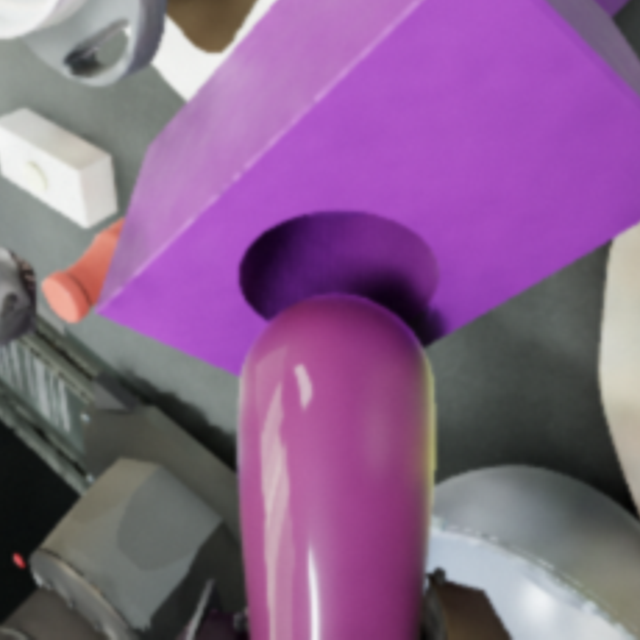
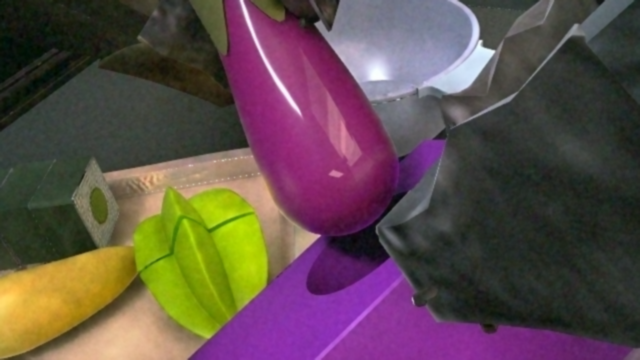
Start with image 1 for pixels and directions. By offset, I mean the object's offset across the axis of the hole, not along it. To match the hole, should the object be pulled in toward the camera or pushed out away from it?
Pulled in

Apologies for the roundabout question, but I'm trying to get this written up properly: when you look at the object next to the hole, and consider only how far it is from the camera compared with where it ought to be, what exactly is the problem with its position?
It's too far from the camera

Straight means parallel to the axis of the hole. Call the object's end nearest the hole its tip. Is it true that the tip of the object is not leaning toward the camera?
No

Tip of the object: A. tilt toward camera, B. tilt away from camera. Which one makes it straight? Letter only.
B
